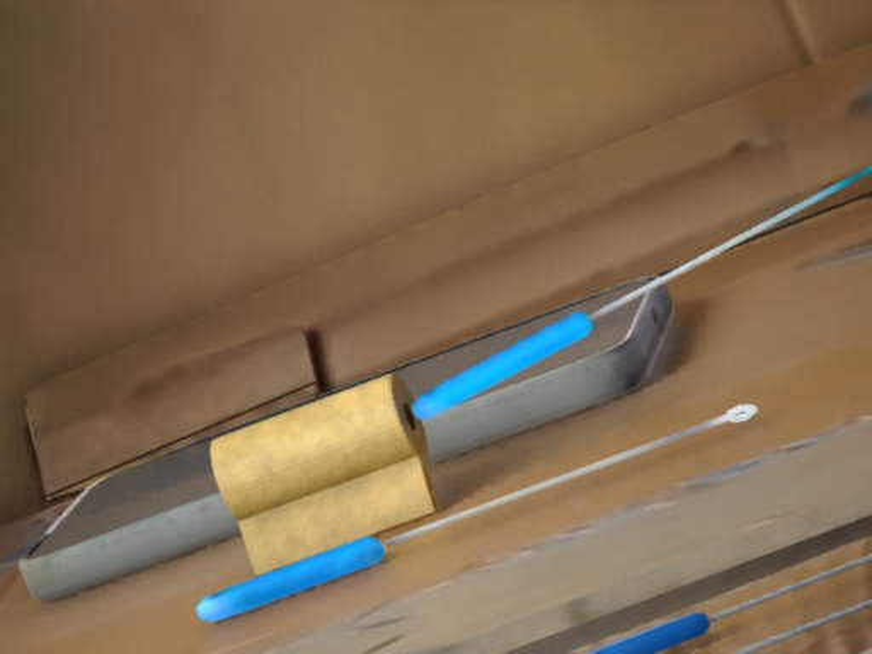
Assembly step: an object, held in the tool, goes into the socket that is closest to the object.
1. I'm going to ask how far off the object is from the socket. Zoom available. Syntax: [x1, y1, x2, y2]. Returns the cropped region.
[360, 300, 540, 480]
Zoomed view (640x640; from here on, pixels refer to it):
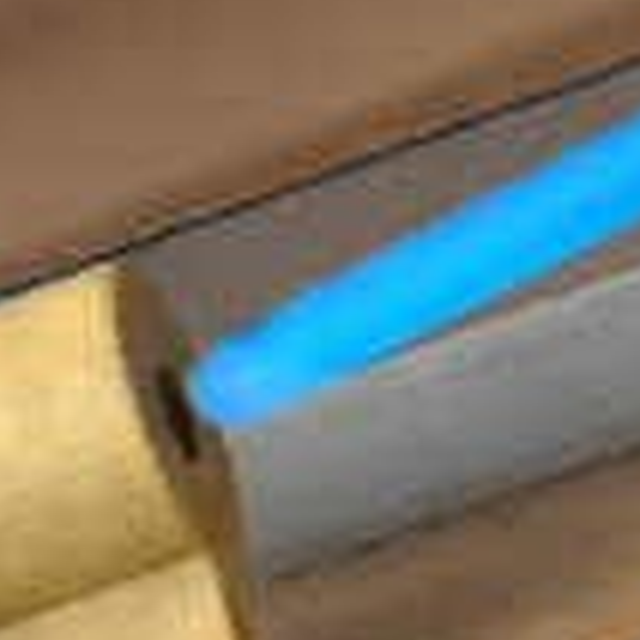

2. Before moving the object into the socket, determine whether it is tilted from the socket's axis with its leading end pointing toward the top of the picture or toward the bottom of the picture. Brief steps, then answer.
Leading end at x=192, y=401
20 mm back along its center line: x=468, y=255
If it were straight, that would be at x=481, y=295
The difference has a component of 41.9 px toward the top of the picture
At about 15.79 px/mm, that's 41.9 / 15.79 = 2.7 mm
Its tail end leans asin(2.7 / 20) = 8° that way, so its leading end points toward the bottom of the picture
Answer: Down
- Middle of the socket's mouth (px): x=177, y=412
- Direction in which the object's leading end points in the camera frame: [-0.87, 0.47, 0.13]
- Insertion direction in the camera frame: [-0.92, 0.34, 0.21]
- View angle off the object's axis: 81°
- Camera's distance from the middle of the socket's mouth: 76.6 cm

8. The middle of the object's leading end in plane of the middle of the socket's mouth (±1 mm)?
Yes
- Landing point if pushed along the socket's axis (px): x=182, y=405
